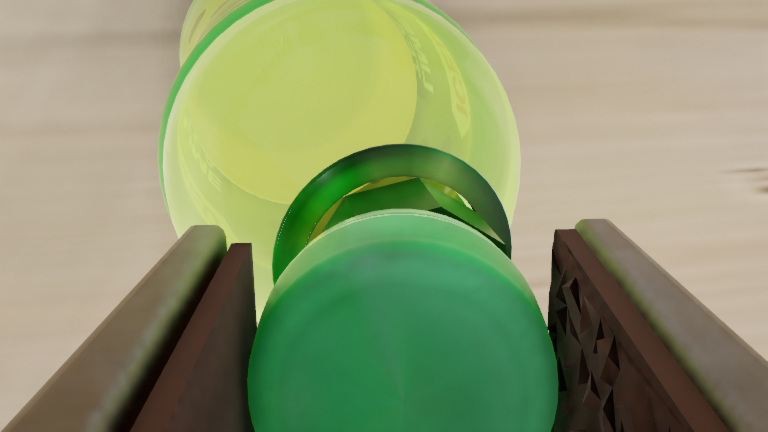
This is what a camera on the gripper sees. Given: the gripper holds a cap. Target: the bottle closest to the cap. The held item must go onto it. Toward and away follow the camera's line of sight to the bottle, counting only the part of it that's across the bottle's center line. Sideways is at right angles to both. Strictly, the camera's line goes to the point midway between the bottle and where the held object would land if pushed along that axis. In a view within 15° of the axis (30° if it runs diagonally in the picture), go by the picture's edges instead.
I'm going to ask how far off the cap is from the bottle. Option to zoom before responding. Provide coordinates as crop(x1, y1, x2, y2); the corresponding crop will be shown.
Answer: crop(150, 2, 580, 432)
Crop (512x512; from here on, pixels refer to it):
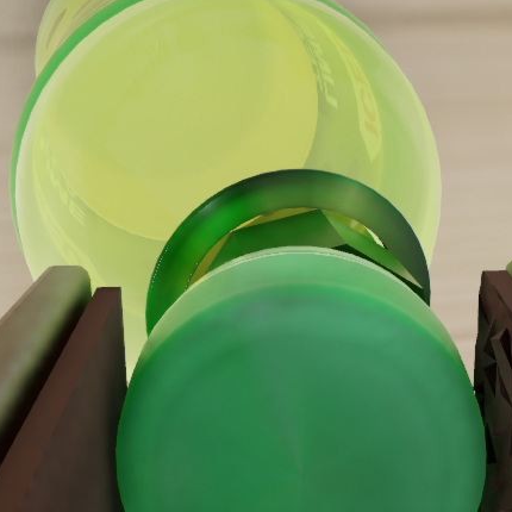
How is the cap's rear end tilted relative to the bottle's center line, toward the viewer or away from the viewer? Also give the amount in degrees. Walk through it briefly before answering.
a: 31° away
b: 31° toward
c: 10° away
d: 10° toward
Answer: Leading end at (298, 399)
10 mm back along its center line: (300, 445)
If it were straight, that would be at (324, 455)
The difference has a component of 18.0 px toward the viewer
At about 10.35 px/mm, that's 18.0 / 10.35 = 1.7 mm
Its rear end leans asin(1.7 / 10) = 10° that way, so its leading end points away from the viewer
Answer: d
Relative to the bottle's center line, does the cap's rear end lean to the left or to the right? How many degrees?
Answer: 8° left
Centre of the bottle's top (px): (320, 362)
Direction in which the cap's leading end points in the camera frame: [0.01, -0.24, 0.97]
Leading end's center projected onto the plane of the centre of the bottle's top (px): (283, 366)
